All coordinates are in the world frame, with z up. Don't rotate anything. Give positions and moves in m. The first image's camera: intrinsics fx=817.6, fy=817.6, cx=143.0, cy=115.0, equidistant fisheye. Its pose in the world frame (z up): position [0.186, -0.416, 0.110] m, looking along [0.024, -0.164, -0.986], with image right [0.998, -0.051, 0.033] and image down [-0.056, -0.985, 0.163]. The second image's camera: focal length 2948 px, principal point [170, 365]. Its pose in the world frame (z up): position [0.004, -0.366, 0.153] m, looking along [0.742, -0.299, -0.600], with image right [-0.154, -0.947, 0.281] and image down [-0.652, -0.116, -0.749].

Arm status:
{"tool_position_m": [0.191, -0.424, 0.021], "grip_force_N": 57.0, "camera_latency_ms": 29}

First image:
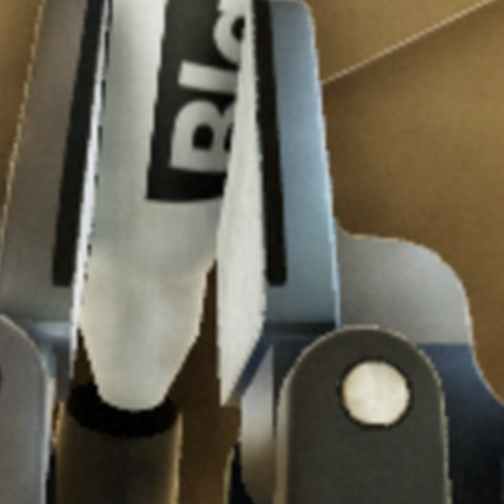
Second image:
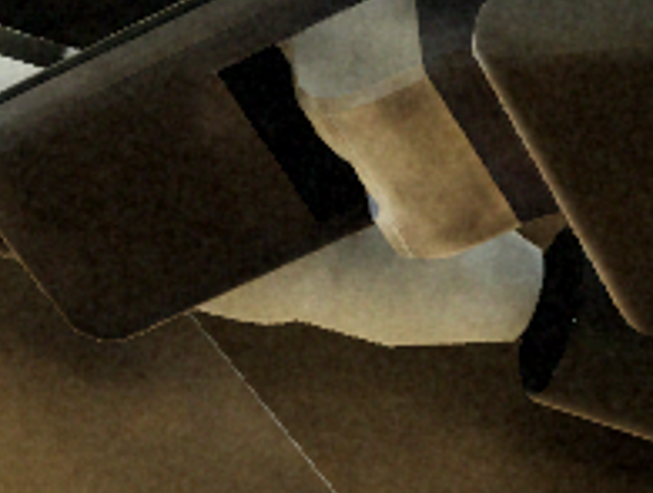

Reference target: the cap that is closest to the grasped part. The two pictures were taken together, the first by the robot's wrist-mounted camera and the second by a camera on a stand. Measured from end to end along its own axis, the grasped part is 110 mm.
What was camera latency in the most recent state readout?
29 ms
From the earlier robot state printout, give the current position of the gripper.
[0.191, -0.424, 0.021]
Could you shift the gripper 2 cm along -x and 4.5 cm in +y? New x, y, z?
[0.171, -0.379, 0.021]
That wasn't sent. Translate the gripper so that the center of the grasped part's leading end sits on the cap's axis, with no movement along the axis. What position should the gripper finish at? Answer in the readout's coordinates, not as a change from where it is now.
[0.190, -0.424, 0.021]
